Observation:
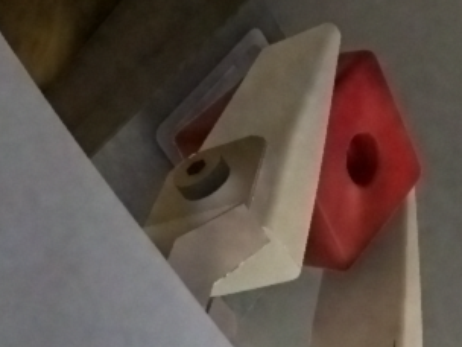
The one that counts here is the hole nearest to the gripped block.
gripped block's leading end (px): (247, 156)
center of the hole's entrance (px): (251, 142)
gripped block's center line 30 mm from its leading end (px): (347, 158)
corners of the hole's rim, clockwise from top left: (255, 40), (320, 146), (245, 245), (166, 135)
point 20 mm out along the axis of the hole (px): (307, 142)
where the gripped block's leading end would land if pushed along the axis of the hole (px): (208, 154)
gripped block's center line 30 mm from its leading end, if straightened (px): (346, 158)

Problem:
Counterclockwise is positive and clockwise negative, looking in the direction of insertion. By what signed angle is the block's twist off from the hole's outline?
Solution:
-8°

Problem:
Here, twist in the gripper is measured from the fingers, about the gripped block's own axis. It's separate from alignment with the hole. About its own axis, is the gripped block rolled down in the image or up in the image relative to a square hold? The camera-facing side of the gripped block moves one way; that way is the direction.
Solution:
up

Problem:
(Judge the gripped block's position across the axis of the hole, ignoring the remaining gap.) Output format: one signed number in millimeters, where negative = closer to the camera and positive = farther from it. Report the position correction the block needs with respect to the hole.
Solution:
14

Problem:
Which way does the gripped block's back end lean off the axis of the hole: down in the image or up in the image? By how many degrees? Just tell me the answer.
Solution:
0°
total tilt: 0°
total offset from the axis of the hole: 15 mm
